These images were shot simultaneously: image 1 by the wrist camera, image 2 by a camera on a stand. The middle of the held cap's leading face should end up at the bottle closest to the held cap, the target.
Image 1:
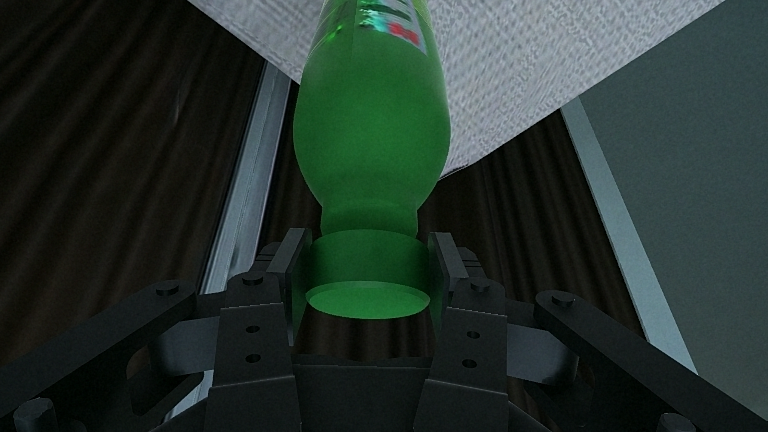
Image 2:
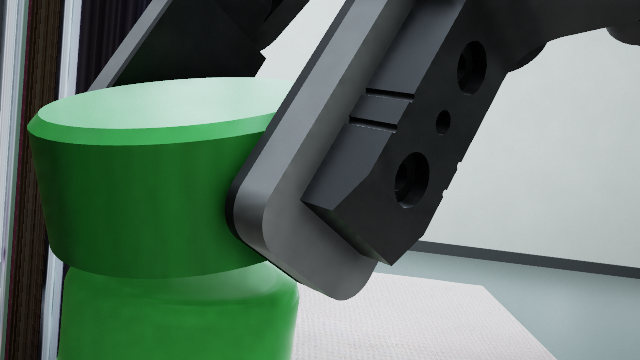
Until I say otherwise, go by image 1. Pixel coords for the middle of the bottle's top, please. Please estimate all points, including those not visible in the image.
[369, 235]

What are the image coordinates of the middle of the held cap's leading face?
[369, 253]

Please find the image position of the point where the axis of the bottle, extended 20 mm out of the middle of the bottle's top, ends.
[367, 284]

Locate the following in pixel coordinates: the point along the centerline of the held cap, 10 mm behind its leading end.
[368, 282]

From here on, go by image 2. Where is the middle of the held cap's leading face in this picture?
[196, 216]

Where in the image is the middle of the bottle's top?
[188, 267]

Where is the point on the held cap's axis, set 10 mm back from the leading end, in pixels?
[189, 150]

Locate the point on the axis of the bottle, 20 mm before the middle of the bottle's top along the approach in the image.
[204, 134]

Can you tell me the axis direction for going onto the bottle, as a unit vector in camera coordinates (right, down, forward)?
[-0.14, 0.98, 0.14]

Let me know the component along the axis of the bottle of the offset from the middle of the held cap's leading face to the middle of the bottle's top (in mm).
8.0 mm

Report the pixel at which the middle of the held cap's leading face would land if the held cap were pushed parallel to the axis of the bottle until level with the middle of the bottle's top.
[190, 268]

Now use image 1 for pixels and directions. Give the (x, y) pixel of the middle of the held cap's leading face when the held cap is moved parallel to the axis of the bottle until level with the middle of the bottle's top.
[370, 235]

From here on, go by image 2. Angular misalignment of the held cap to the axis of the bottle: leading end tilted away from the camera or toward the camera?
Away

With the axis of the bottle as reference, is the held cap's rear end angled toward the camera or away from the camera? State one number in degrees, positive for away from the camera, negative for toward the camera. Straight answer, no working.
-8

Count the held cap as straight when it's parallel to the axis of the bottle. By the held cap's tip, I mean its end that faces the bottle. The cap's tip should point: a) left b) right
a

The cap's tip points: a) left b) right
b

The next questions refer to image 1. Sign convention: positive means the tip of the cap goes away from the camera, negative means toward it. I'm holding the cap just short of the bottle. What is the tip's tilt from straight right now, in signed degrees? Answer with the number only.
-14

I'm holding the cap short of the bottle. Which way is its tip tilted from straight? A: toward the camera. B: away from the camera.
A
